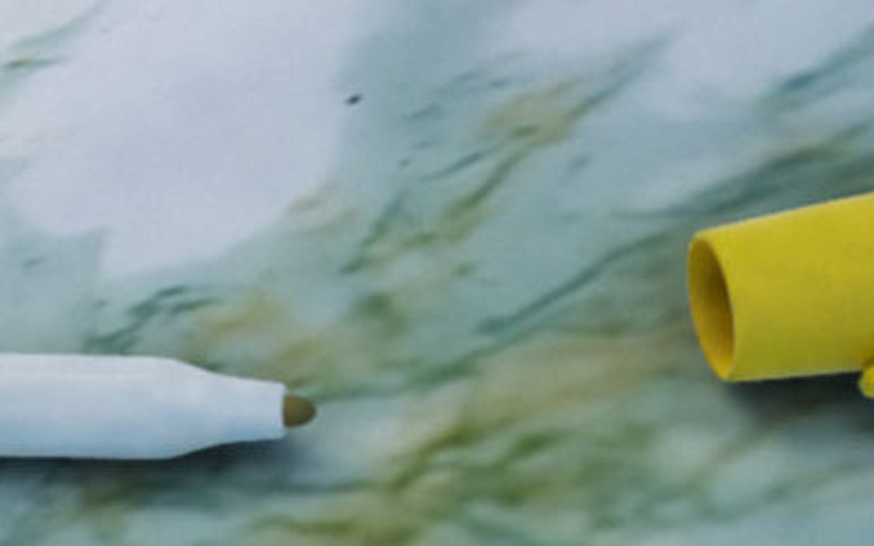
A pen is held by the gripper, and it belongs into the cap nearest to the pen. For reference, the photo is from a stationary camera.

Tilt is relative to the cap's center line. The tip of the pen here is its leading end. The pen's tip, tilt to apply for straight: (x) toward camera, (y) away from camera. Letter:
y

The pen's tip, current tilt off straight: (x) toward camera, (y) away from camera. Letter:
x

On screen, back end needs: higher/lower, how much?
Lower, 10°

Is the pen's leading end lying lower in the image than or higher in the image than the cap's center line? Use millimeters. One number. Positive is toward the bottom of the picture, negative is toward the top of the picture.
3

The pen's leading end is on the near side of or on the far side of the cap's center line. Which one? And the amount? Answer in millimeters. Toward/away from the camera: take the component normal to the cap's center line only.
0 mm

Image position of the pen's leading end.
(316, 411)

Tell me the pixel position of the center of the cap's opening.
(710, 307)

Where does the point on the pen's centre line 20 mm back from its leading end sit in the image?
(72, 406)

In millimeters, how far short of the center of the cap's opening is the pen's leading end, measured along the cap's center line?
27 mm

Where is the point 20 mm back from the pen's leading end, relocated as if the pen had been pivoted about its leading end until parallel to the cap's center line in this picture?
(64, 448)

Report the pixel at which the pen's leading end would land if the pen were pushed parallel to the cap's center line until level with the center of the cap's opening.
(720, 351)
